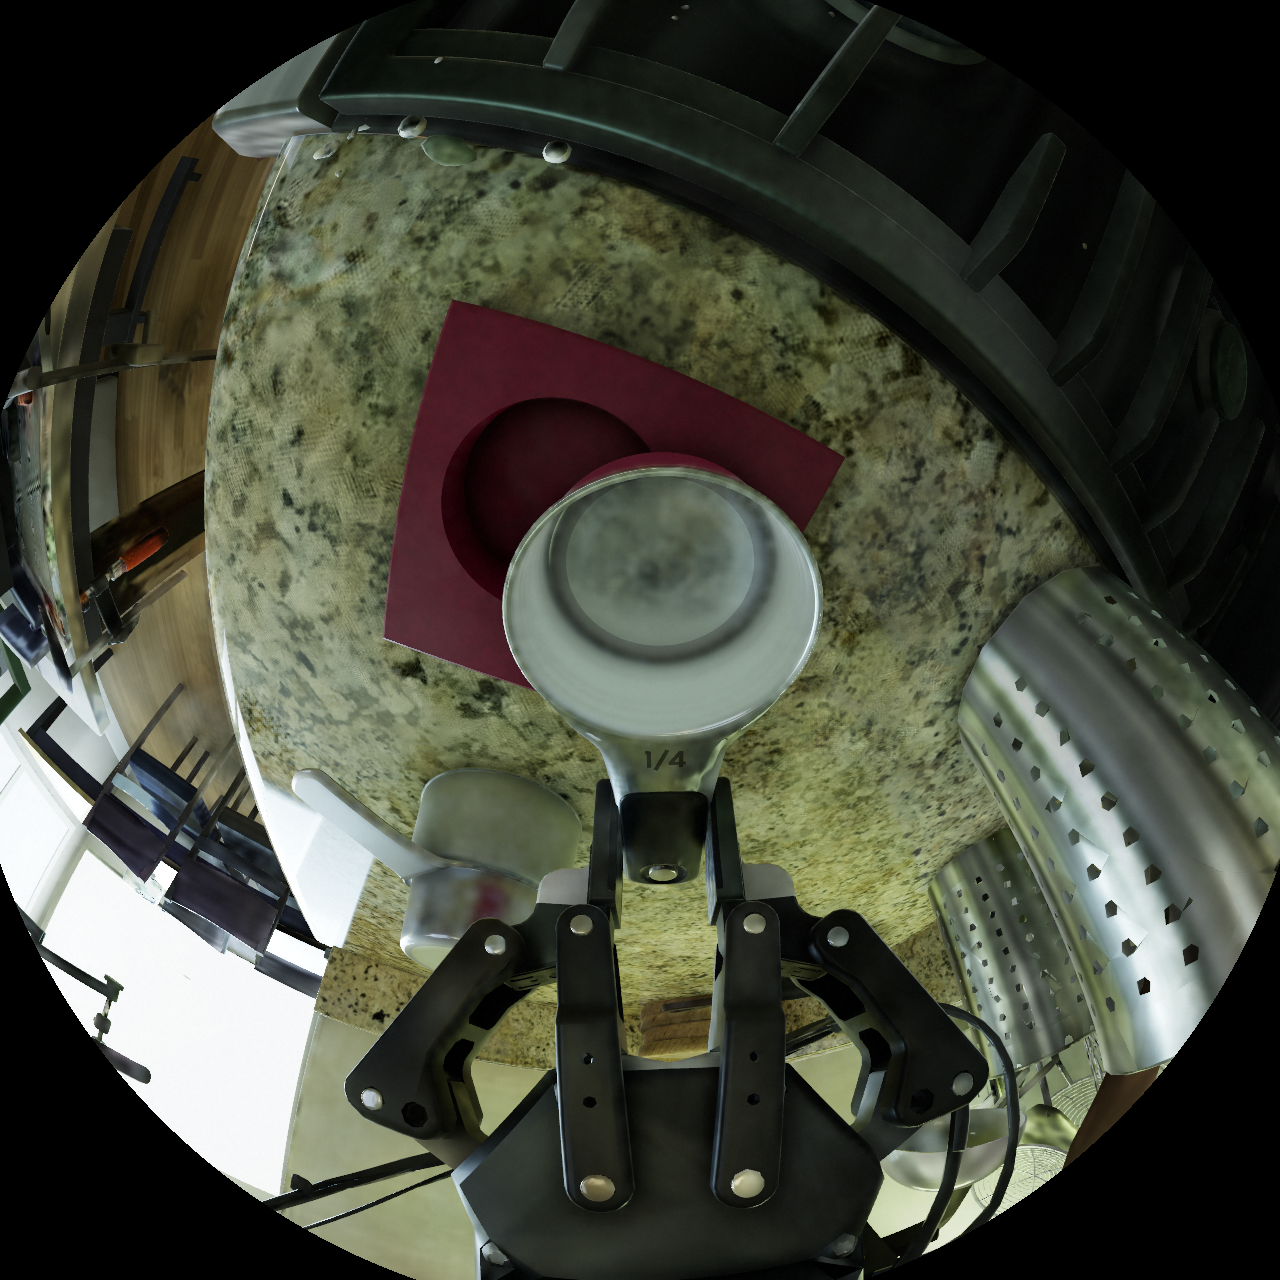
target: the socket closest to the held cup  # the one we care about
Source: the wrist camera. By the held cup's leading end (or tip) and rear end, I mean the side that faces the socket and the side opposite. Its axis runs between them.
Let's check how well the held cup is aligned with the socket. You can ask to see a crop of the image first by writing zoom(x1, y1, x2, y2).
zoom(320, 200, 1020, 900)
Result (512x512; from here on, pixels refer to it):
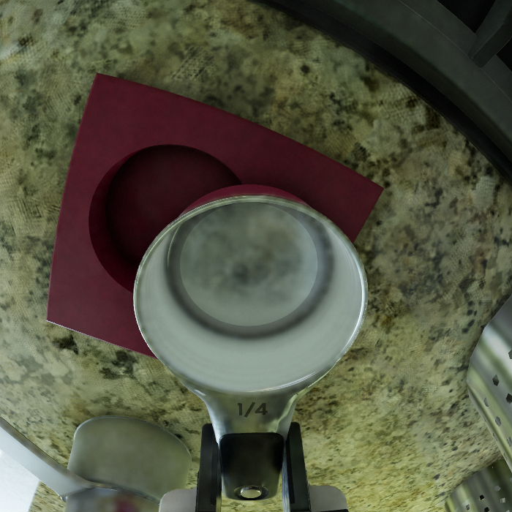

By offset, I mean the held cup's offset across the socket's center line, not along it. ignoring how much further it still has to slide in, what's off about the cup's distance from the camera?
it's too far

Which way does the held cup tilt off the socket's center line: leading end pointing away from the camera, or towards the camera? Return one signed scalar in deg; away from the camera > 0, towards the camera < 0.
-1.4

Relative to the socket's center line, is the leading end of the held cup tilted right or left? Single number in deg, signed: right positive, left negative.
0.6

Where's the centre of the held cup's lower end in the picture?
(249, 268)

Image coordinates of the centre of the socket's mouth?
(168, 230)

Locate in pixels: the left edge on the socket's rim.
(88, 219)

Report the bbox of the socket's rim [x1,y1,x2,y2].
[88, 144, 254, 303]

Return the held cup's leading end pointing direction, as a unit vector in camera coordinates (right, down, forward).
[0.01, -0.58, 0.82]

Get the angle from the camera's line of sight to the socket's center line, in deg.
21.1

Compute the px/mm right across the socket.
3.0

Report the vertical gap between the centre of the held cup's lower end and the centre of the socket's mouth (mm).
11.6

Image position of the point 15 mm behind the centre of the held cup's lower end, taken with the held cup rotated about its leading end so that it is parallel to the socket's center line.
(251, 291)

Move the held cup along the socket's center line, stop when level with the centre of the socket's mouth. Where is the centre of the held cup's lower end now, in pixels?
(247, 254)
